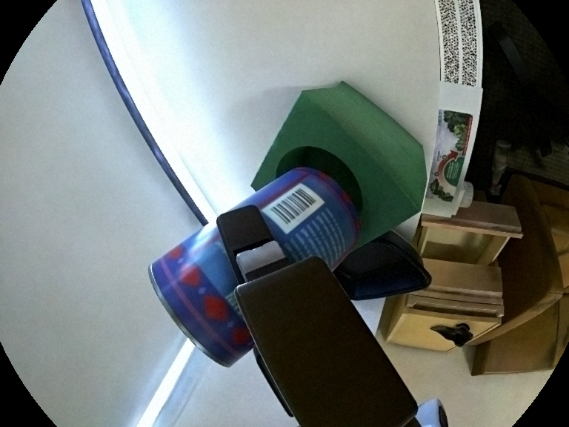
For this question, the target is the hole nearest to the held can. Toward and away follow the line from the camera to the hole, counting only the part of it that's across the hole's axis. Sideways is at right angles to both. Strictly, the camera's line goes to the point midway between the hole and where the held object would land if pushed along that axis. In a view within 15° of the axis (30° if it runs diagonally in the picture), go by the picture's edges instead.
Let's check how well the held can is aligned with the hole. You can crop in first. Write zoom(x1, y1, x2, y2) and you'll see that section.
zoom(130, 80, 430, 380)
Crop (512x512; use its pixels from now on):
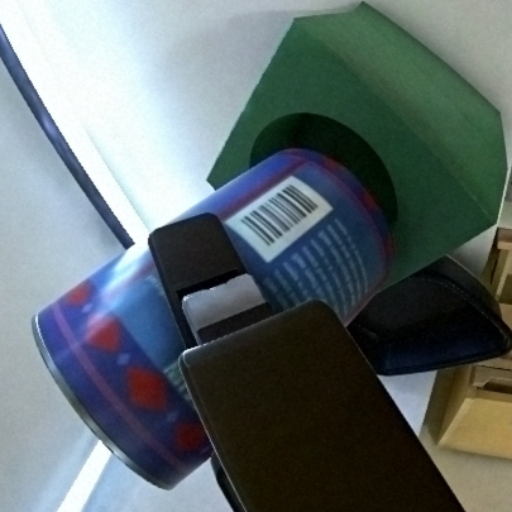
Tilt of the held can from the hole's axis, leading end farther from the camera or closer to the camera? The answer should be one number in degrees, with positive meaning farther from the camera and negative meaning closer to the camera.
-9.9
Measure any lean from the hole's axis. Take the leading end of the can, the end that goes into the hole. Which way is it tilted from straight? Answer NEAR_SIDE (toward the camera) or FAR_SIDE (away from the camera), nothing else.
NEAR_SIDE
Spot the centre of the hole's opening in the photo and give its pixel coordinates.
(316, 196)
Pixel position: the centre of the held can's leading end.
(322, 224)
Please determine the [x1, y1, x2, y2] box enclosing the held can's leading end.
[263, 147, 395, 291]
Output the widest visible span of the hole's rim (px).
172 px
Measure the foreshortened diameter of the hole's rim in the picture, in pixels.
127 px
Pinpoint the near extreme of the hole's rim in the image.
(368, 143)
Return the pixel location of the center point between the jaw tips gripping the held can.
(185, 273)
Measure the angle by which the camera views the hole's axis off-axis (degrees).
42.8°
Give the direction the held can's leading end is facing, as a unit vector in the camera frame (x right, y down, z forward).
[0.71, -0.53, 0.46]
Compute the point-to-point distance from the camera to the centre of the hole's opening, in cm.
16.4 cm
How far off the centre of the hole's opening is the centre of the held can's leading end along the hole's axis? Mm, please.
8 mm
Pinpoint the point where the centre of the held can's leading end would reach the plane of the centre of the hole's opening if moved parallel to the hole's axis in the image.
(331, 215)
